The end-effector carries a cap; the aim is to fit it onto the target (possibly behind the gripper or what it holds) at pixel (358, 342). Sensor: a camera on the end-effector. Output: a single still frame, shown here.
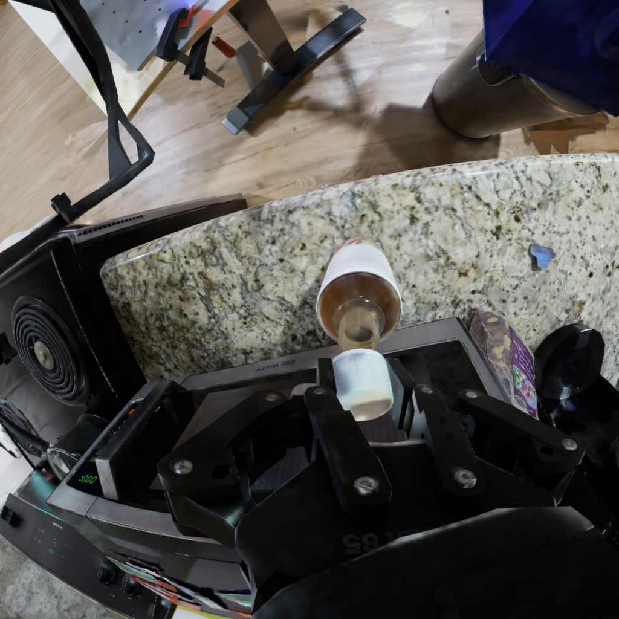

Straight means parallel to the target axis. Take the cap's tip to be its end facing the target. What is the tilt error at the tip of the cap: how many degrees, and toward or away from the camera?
19.0° toward the camera
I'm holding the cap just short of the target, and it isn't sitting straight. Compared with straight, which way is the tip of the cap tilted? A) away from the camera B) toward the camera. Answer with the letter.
B
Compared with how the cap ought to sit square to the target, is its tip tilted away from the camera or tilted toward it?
Toward it
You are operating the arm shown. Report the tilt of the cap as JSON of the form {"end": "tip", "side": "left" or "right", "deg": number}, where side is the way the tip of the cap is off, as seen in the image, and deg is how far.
{"end": "tip", "side": "left", "deg": 5.4}
